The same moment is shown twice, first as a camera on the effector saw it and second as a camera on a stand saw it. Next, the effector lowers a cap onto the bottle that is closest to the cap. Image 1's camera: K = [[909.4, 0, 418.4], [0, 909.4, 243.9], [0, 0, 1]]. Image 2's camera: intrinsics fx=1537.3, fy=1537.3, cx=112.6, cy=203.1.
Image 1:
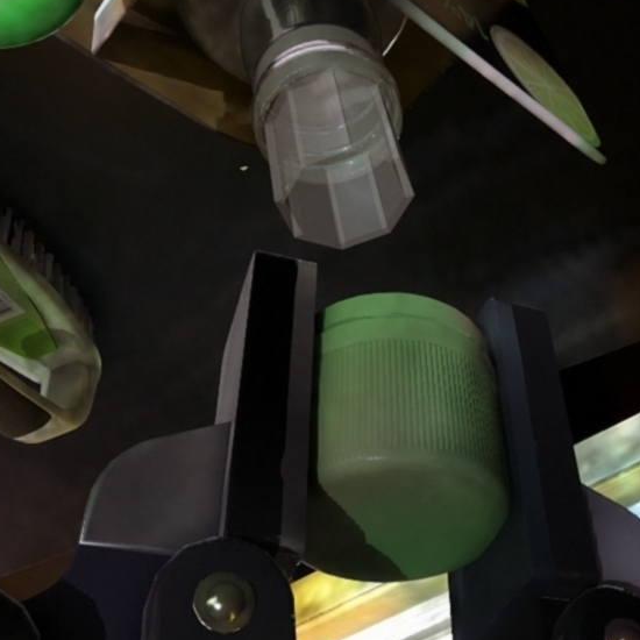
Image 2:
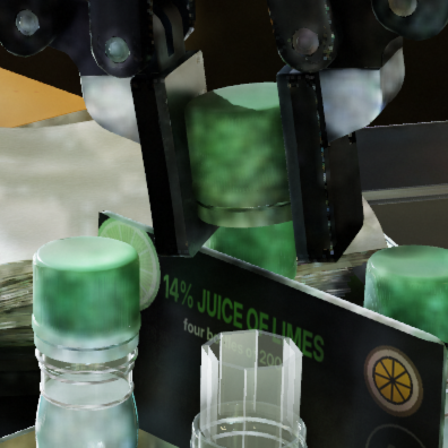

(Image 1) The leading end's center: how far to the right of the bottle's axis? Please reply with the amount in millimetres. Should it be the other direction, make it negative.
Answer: 0.5
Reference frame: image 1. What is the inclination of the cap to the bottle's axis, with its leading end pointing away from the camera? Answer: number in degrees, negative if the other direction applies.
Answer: 2.6
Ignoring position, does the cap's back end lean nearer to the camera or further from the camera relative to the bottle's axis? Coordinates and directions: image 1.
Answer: nearer
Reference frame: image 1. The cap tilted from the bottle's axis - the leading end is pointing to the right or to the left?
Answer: right
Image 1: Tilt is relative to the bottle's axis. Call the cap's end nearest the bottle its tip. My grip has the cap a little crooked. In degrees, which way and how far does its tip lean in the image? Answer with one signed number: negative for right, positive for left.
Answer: -7.8°
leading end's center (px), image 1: [386, 362]
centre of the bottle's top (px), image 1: [345, 198]
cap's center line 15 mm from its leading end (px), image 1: [391, 466]
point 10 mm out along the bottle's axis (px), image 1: [356, 244]
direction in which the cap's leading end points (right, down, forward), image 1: [-0.06, -0.67, 0.74]
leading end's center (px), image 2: [259, 207]
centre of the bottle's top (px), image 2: [251, 349]
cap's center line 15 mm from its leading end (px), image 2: [251, 135]
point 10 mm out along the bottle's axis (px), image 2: [253, 305]
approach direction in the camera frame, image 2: [0.00, 0.94, 0.33]
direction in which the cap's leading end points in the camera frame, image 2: [0.14, 0.95, 0.29]
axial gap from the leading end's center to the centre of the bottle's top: 31.3 mm
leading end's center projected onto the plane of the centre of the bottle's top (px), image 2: [254, 349]
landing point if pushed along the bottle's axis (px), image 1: [349, 198]
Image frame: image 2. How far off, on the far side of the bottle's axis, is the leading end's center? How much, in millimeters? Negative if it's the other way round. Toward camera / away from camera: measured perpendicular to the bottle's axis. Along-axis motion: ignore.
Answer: -0.1
